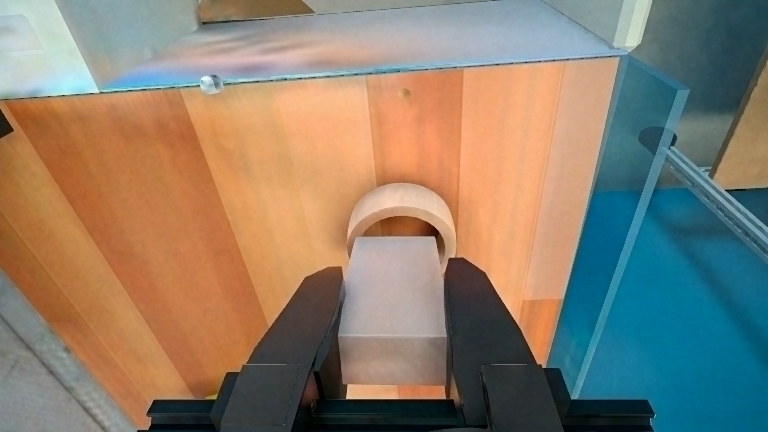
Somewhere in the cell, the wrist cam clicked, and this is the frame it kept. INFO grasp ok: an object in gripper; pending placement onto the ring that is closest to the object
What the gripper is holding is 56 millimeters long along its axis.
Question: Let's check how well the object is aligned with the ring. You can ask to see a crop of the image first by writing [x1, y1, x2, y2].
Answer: [240, 102, 570, 432]
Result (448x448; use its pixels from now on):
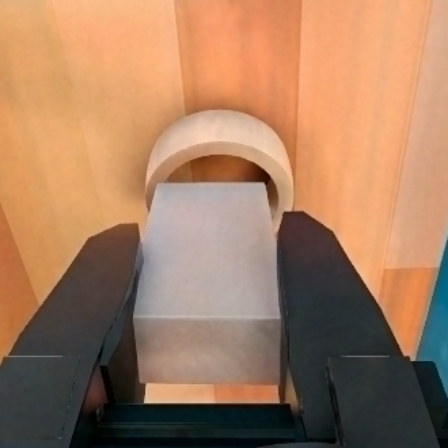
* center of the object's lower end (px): (211, 232)
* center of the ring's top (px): (219, 202)
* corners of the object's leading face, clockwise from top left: (156, 181), (265, 181), (262, 279), (161, 278)
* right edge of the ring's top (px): (294, 201)
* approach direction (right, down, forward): [0.02, -0.60, 0.80]
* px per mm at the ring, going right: 3.7
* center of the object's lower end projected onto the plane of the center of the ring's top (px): (211, 221)
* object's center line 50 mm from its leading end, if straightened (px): (211, 410)

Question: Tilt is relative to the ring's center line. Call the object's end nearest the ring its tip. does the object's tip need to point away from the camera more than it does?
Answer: no

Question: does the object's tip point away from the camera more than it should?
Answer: yes

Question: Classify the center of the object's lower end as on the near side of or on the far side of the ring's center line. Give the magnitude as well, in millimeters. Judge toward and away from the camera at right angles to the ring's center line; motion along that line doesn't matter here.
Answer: far side, 6.9 mm

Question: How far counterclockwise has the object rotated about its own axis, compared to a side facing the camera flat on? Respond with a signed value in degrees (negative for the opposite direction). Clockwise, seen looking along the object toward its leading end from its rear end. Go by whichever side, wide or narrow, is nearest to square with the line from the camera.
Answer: 2

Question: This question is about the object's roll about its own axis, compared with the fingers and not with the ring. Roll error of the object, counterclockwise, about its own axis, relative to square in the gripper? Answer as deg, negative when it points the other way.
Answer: -1
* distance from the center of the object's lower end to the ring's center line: 7.2 mm
